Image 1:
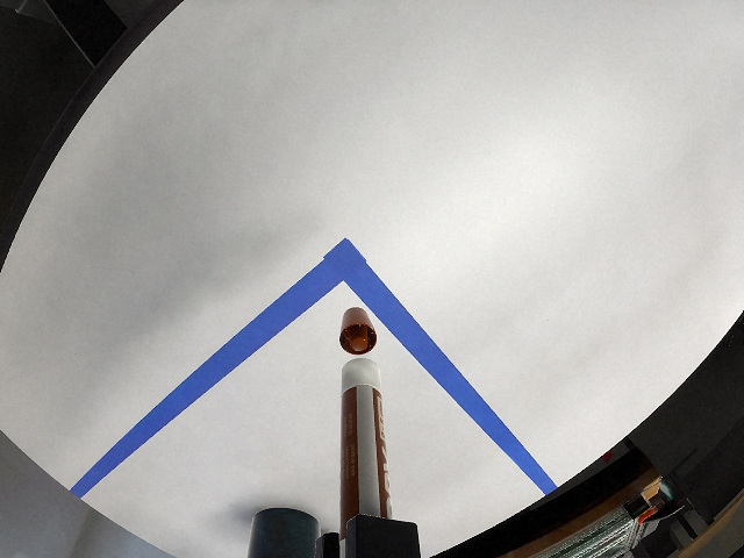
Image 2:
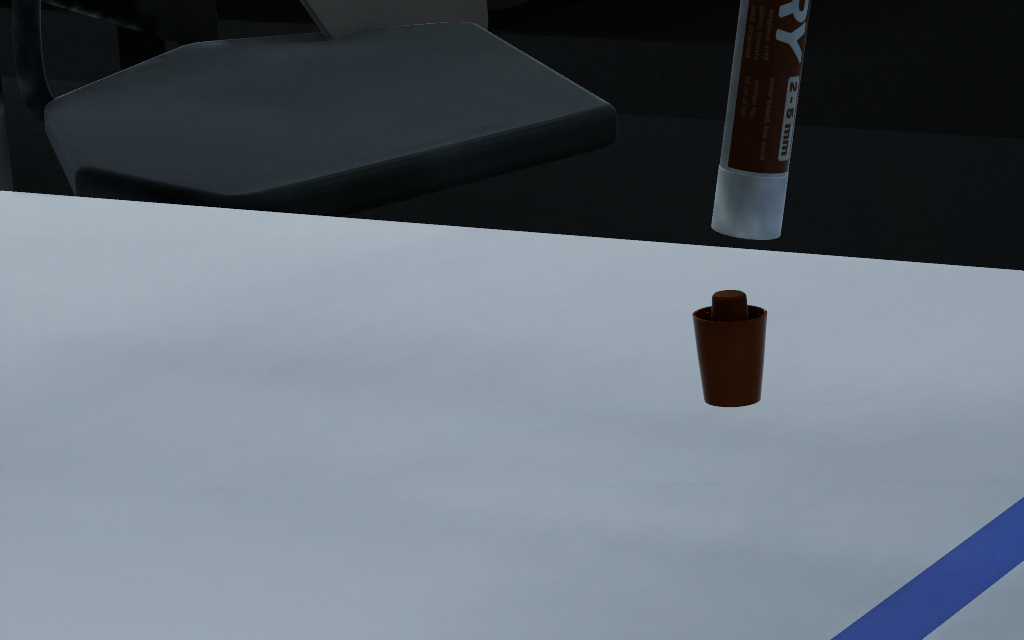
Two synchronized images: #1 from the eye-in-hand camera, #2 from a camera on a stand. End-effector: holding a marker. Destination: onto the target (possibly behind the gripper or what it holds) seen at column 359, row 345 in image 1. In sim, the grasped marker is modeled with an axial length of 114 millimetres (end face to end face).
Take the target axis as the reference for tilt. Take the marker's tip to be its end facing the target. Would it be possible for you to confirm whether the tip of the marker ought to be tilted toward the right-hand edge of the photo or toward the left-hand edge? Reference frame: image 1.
It ought to be tilted toward the left-hand edge.
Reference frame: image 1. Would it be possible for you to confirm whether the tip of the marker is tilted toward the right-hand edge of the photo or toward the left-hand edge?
It is tilted toward the right-hand edge.
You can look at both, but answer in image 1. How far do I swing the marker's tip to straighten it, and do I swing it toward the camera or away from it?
8°, away from the camera
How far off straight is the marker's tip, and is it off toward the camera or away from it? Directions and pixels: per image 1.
8°, toward the camera
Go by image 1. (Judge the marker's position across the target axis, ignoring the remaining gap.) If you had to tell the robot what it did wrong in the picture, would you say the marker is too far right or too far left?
I'd say it's too far left.
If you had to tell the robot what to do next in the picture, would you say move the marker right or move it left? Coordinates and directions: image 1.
I'd say move it right.
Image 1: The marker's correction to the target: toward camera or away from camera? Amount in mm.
Toward camera, 5 mm.
